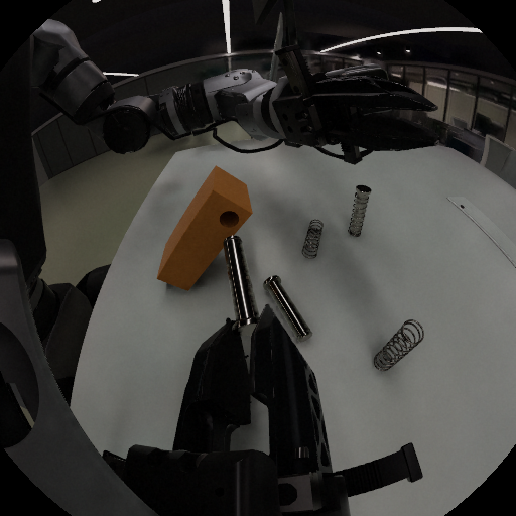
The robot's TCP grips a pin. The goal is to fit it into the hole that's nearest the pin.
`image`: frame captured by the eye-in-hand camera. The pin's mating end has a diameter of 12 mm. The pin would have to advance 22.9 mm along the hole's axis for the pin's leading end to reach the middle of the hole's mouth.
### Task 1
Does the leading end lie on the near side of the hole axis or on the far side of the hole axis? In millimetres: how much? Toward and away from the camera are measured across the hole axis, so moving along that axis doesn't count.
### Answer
Far side, 1.9 mm
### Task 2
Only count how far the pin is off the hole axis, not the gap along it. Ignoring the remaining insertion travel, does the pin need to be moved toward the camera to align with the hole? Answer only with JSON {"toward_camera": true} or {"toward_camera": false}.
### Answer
{"toward_camera": true}
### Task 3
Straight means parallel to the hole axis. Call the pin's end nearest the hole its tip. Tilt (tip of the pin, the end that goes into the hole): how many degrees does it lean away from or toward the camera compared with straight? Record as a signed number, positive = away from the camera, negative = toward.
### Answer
-9°
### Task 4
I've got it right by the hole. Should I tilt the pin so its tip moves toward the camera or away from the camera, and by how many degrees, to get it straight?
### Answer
Tip away from the camera, 9°
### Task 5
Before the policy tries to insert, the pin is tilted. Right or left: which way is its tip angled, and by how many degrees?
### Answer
Left, 5 degrees
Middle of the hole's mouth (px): (229, 219)
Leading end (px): (232, 241)
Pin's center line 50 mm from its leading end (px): (247, 315)
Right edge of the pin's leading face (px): (241, 240)
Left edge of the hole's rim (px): (219, 219)
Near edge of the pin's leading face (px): (232, 234)
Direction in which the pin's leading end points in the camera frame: [-0.21, -0.78, 0.59]
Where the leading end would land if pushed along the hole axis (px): (231, 221)
